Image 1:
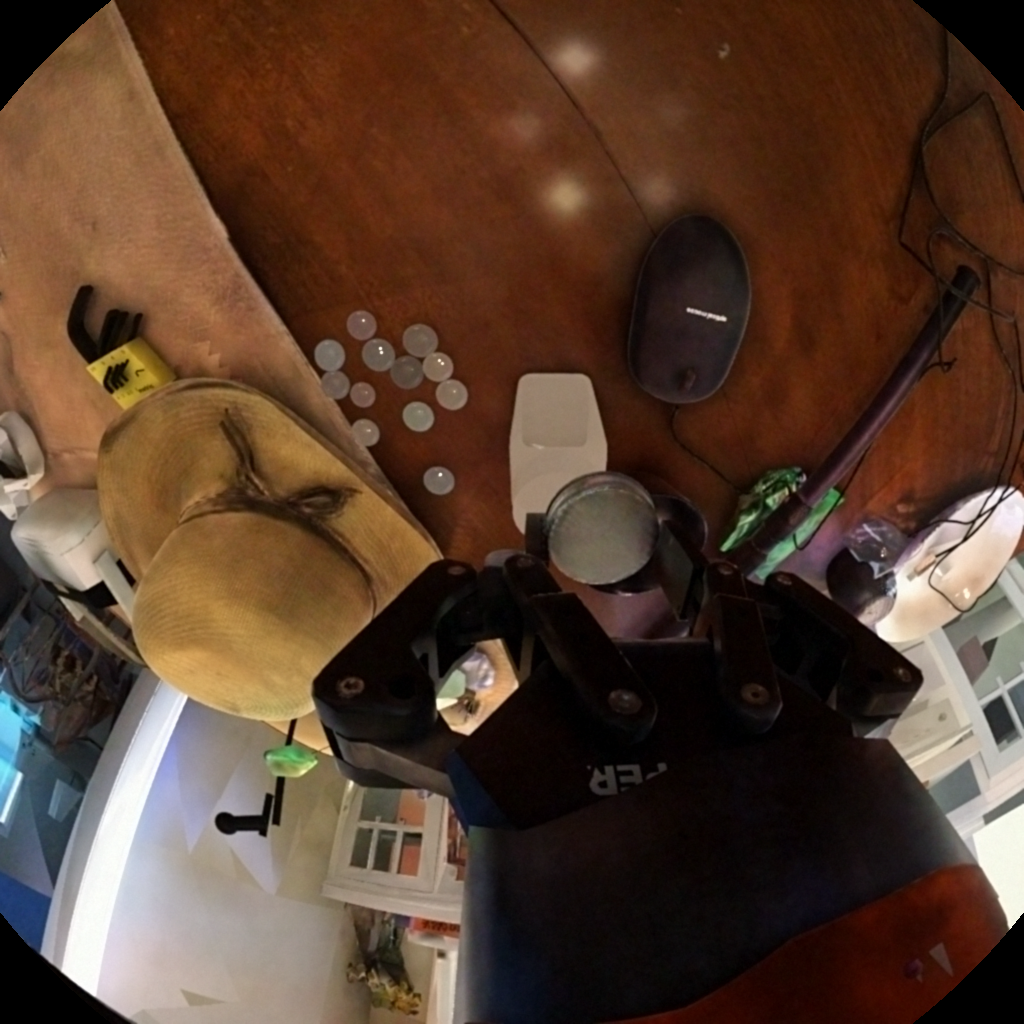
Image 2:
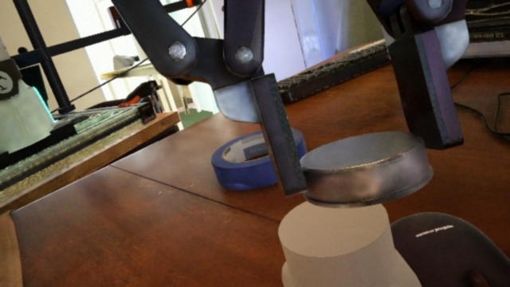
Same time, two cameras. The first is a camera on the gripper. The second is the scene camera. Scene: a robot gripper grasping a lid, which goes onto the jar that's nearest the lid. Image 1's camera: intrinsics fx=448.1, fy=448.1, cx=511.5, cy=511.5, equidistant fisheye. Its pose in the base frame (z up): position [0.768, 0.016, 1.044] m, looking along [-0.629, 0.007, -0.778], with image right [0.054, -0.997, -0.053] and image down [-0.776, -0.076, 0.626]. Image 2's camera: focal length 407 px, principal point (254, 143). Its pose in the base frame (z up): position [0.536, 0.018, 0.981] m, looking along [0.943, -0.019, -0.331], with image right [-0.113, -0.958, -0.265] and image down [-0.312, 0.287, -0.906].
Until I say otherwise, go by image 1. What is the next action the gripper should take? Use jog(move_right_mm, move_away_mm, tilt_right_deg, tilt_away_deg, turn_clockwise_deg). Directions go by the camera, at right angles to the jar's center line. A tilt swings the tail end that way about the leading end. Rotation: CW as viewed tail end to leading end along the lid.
jog(-15.6, -0.4, -3, 9, 0)
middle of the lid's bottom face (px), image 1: (599, 523)
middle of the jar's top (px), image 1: (559, 511)
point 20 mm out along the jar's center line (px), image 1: (560, 545)
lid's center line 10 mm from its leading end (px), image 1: (603, 537)
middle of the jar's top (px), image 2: (331, 221)
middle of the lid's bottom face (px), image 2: (365, 182)
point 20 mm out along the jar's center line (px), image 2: (318, 169)
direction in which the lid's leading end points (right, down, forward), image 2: [0.26, 0.95, 0.17]
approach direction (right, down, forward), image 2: [0.26, 0.91, 0.33]
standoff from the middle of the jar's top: 9 mm
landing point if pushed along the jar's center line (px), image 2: (369, 204)
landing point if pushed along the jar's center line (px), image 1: (597, 508)
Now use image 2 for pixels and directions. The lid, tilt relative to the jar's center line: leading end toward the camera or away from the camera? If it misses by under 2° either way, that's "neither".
toward
